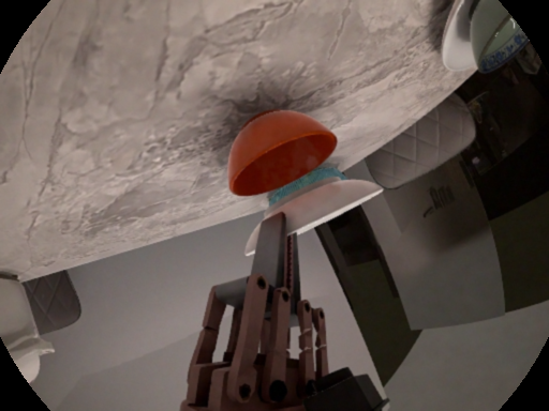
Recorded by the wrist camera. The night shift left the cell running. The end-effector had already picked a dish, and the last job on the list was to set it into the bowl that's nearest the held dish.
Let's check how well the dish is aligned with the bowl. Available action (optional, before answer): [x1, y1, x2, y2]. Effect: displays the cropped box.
[140, 50, 360, 270]
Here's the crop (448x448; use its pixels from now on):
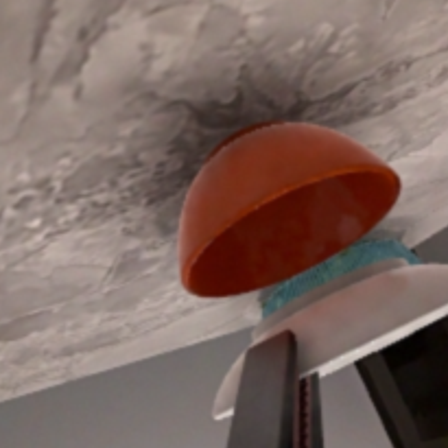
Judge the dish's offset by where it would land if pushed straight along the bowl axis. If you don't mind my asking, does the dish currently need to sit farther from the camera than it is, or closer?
closer
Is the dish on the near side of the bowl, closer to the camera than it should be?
No
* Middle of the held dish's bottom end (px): x=330, y=300
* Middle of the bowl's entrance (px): x=296, y=242
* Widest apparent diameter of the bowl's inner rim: 229 px
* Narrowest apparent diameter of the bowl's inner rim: 76 px
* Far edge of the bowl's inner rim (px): x=310, y=267
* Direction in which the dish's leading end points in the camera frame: [-0.41, -0.89, 0.19]
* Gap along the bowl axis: 28.7 mm
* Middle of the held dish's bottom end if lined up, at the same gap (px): x=323, y=295
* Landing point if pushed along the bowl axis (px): x=305, y=251
